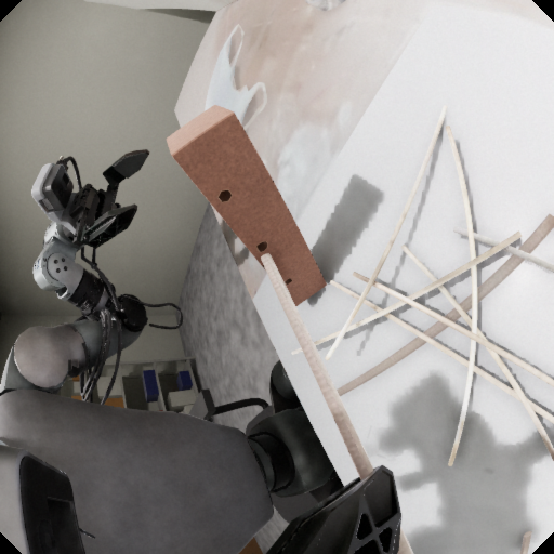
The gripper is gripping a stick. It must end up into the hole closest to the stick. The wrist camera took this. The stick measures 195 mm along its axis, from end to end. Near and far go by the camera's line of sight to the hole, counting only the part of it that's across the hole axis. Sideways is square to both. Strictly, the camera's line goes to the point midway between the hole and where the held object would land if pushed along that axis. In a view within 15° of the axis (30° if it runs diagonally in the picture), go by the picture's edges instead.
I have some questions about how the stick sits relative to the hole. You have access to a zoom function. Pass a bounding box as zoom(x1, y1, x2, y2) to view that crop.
zoom(210, 230, 320, 340)
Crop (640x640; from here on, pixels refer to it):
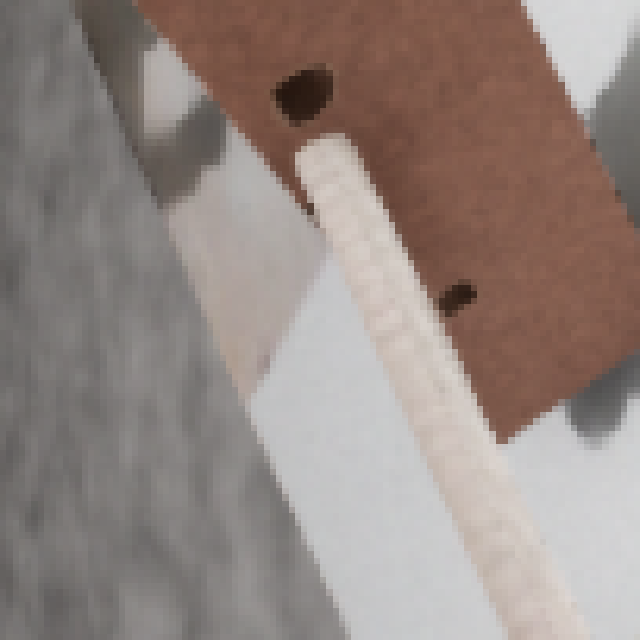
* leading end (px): (327, 161)
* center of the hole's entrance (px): (306, 95)
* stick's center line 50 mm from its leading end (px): (494, 528)
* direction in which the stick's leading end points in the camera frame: [-0.30, -0.65, 0.70]

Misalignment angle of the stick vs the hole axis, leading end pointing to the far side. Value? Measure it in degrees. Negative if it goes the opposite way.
+5.9

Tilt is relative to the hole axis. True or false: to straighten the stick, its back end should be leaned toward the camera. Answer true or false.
false

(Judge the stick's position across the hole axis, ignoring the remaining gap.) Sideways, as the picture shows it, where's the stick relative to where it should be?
Too far left

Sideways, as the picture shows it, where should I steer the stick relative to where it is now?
Further right

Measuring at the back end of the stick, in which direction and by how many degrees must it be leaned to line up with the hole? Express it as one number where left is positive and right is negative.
-5.6°

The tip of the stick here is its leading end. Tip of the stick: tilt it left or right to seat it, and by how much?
Left by 5.6°
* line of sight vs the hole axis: 43.9°
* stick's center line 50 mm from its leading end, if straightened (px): (563, 523)
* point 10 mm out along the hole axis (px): (344, 151)
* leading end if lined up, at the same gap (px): (337, 141)
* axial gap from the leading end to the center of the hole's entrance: 0.0083 m
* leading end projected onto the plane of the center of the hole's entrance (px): (296, 115)

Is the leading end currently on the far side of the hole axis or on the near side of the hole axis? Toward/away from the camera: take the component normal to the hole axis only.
far side

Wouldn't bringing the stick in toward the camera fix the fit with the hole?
Yes
